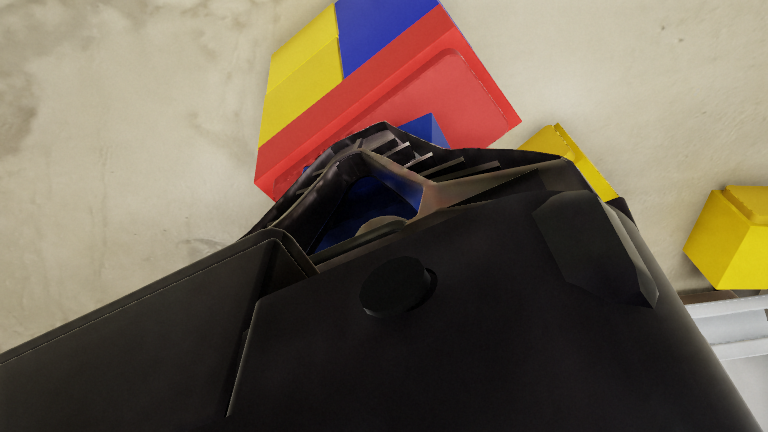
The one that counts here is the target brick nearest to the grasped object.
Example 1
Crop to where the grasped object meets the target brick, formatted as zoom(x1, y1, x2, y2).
zoom(170, 0, 570, 400)
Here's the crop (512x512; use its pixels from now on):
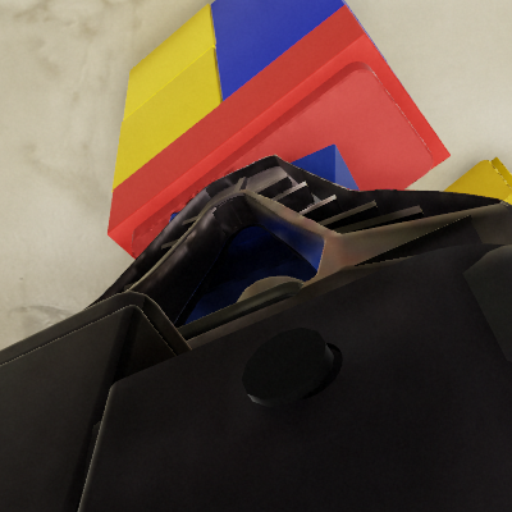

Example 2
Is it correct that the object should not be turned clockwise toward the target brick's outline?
Yes

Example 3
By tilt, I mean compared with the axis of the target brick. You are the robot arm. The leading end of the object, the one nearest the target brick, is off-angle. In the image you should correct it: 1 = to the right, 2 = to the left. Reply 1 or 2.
2

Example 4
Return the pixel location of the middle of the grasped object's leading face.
(292, 249)

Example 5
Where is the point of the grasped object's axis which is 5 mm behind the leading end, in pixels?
(290, 266)

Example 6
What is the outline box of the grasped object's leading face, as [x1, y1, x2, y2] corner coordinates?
[170, 142, 409, 337]

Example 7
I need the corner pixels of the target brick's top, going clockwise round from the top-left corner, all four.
(122, 247), (366, 61), (441, 165), (210, 325)

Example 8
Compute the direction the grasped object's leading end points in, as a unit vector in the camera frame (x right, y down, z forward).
[0.07, -0.61, 0.79]

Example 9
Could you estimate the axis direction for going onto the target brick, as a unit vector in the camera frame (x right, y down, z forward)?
[-0.11, -0.57, 0.81]

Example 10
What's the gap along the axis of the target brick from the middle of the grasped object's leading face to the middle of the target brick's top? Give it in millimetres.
15.5 mm

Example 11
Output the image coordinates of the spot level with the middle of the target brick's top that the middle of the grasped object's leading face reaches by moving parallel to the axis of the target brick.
(282, 207)
